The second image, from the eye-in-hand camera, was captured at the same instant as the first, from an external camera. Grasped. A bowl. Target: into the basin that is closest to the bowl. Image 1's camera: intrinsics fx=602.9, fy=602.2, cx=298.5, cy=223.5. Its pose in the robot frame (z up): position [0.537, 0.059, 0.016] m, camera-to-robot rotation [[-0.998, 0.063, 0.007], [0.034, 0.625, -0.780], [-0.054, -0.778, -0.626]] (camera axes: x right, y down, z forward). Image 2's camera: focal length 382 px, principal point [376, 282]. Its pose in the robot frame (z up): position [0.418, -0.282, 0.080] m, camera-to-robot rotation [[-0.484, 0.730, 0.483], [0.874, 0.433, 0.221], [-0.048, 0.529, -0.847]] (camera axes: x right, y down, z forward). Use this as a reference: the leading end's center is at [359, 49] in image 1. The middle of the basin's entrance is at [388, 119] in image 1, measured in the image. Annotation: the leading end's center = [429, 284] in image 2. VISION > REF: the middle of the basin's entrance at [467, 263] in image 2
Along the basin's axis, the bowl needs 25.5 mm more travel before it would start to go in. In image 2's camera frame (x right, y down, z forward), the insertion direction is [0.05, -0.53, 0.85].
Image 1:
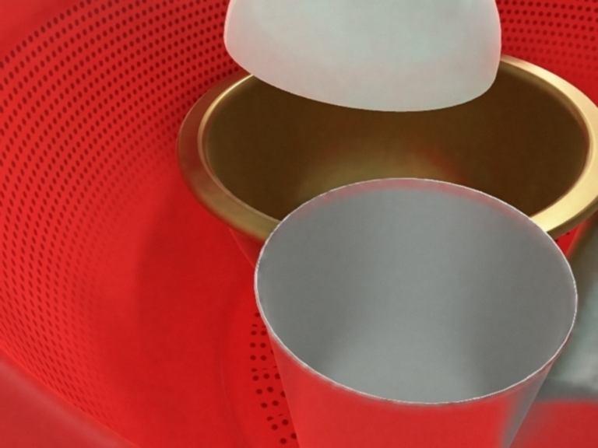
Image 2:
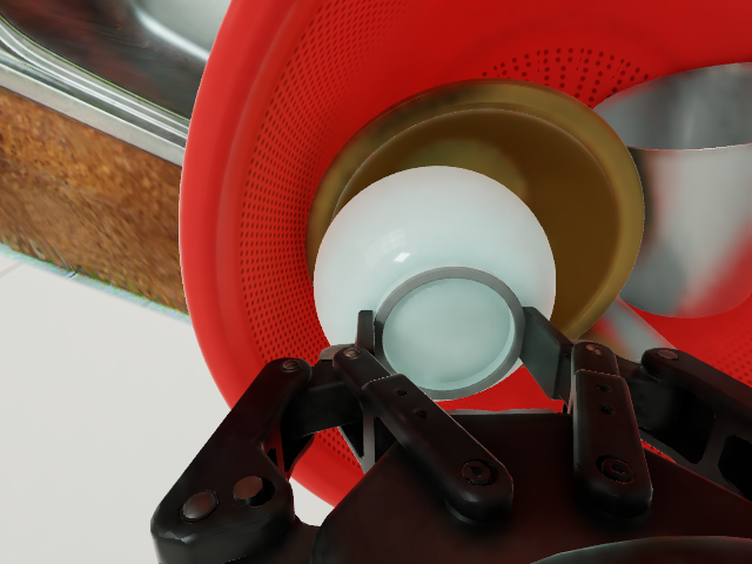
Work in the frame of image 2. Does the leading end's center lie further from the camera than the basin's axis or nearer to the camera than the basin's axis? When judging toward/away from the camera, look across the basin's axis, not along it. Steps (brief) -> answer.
Image 2: leading end at [429, 284], basin at [467, 263]
Image 1: leading end at [359, 49], basin at [388, 119]
Let g be the gap along the axis, d the offset away from image 2's camera, and s the offset to the right in image 2
s ≈ -23.3 mm
In image 2 it looks 4.7 mm out along the axis: 0.51 g + 0.85 d + 0.08 s = 4.7
In image 1 it looks 31.8 mm out along the axis: 0.87 g - 0.4 d - 0.28 s = 31.8
Solving: g = 25.6 mm, d = -7.6 mm
Answer: Nearer

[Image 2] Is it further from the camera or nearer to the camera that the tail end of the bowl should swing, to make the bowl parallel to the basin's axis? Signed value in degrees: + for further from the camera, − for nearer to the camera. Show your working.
Leading end at [429, 284]
50 mm back along its center line: [446, 332]
If it were straight, that would be at [438, 345]
The difference has a component of 10.8 px nearer to the camera
At about 1.79 px/mm, that's 10.8 / 1.79 = 6.0 mm
Its tail end leans asin(6.0 / 50) = 7° that way, so its leading end points further from the camera
Answer: +7

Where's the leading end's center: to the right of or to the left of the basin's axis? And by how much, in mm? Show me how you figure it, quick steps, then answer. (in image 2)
Leading end at [429, 284], basin at [467, 263]
Gap along the axis ≈ 25.5 mm
Pushed straight in, it lands at [426, 261]
Its miss has a component of 39.3 px to the left
Scale that way ≈ 1.69 px/mm
Offset = 39.3 / 1.69 = 23.3 mm
Answer: Left, 23.3 mm
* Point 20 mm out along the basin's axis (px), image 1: [390, 79]
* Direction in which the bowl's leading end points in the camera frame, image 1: [-0.10, 0.79, 0.61]
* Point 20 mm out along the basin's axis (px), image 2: [473, 281]
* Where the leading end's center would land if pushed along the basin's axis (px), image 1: [358, 99]

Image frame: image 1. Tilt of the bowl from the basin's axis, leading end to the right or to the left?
Left

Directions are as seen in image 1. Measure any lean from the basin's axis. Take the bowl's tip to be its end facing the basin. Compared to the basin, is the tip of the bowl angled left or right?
Left.

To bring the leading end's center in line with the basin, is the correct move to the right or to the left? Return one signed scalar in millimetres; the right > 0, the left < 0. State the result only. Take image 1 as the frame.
+14.2

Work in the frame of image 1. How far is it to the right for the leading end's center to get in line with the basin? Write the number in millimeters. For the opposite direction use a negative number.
+14.2
